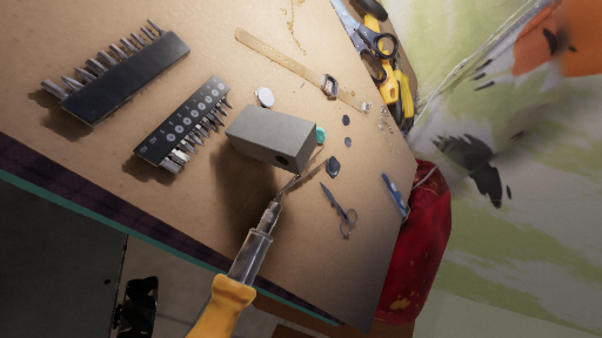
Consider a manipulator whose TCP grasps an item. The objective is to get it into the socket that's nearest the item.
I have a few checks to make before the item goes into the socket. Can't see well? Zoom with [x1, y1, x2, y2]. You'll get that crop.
[240, 120, 360, 240]
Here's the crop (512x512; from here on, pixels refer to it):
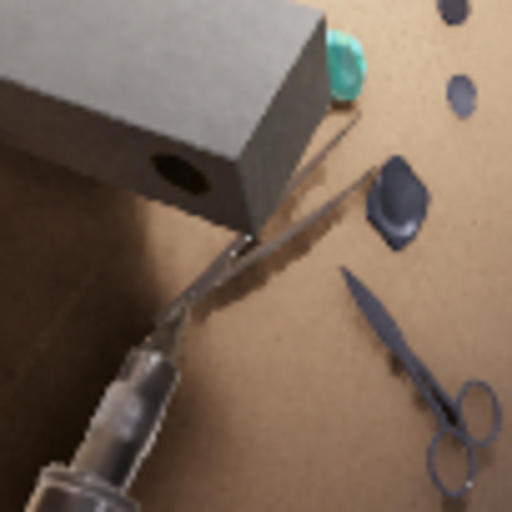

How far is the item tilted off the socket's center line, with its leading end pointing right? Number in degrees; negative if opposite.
-3.3

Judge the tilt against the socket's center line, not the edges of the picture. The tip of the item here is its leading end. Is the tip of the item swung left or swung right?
It's swung left.
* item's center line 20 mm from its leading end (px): [141, 390]
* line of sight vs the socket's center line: 66.2 degrees
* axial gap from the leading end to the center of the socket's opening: 14.8 mm
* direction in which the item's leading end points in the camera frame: [0.37, -0.79, 0.50]
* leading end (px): [187, 297]
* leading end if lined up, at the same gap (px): [139, 239]
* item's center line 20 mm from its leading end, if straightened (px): [134, 389]
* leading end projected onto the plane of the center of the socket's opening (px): [223, 235]

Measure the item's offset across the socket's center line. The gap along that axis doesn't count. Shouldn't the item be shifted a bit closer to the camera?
Yes

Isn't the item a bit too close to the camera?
No
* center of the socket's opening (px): [180, 174]

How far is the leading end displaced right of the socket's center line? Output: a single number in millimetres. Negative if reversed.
12.9

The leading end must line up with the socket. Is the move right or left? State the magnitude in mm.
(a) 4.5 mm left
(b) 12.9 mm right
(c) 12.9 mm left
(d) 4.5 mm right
c
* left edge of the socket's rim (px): [152, 157]
